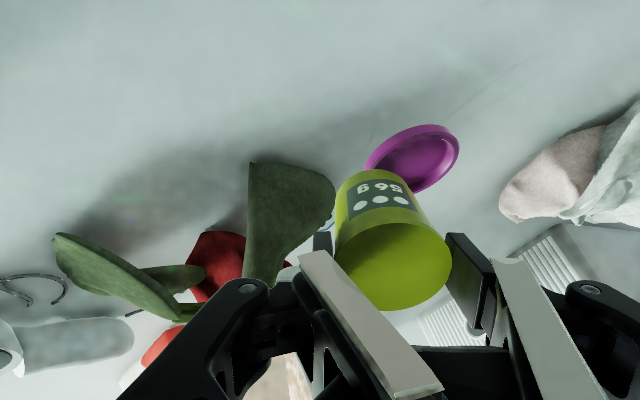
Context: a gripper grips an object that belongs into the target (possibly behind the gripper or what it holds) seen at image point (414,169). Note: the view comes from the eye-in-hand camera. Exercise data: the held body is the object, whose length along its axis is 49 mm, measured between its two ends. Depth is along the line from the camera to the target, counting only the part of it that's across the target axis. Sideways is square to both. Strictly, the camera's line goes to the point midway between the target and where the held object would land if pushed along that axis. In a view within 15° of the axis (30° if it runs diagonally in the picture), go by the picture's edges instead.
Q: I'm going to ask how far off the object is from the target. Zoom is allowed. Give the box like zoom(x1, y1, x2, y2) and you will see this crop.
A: zoom(230, 50, 540, 360)
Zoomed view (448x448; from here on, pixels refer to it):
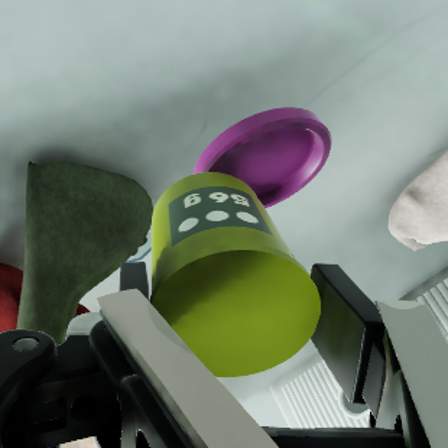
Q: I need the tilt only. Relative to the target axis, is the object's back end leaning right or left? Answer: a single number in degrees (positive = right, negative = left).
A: -5
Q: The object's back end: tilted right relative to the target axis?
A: no
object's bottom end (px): [206, 217]
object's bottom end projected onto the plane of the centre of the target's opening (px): [196, 195]
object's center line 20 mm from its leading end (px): [213, 253]
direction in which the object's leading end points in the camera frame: [-0.01, -0.56, 0.83]
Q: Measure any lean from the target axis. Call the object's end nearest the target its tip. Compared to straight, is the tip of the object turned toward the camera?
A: No
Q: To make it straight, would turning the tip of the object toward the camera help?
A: Yes
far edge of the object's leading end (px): [224, 256]
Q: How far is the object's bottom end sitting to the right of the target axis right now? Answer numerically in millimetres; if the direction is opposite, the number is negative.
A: -25
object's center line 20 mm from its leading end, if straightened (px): [228, 266]
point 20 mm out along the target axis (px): [290, 217]
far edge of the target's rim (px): [276, 200]
